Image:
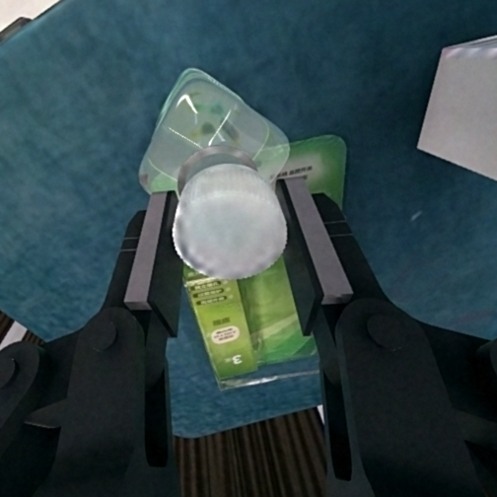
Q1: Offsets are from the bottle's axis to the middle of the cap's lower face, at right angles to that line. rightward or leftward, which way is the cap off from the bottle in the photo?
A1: rightward
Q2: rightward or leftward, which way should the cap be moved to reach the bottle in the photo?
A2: leftward
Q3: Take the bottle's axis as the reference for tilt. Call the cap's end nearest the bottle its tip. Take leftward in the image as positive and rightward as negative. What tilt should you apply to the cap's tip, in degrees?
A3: 7°
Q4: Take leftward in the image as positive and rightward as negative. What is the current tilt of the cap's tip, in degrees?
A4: -7°
